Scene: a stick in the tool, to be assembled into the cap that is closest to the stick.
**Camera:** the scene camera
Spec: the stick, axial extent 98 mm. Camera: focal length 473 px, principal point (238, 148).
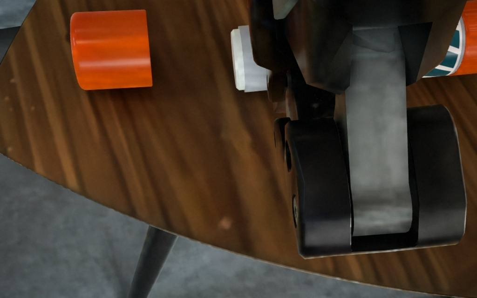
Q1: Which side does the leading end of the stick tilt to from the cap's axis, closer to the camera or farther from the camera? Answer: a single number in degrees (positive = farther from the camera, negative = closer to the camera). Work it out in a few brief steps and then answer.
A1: Leading end at (233, 60)
50 mm back along its center line: (365, 47)
If it were straight, that would be at (358, 53)
The difference has a component of 7.9 px closer to the camera
At about 1.14 px/mm, that's 7.9 / 1.14 = 6.9 mm
Its tail end leans asin(6.9 / 50) = 8° that way, so its leading end points farther from the camera
=> 8

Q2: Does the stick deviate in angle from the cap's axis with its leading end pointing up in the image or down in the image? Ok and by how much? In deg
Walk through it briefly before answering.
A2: Leading end at (233, 60)
50 mm back along its center line: (365, 47)
If it were straight, that would be at (358, 53)
The difference has a component of 5.4 px up in the image
At about 2.65 px/mm, that's 5.4 / 2.65 = 2.0 mm
Its tail end leans asin(2.0 / 50) = 2° that way, so its leading end points down in the image
=> down, 2 deg

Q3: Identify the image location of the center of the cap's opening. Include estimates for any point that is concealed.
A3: (149, 48)

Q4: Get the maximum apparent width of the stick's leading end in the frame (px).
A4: 61 px

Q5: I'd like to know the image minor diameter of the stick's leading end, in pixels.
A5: 2 px

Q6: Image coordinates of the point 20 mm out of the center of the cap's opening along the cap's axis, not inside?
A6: (203, 45)

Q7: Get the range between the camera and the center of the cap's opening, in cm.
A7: 17.8 cm

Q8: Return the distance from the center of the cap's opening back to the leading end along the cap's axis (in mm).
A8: 30.5 mm

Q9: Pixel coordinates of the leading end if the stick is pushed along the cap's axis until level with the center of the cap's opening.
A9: (150, 65)
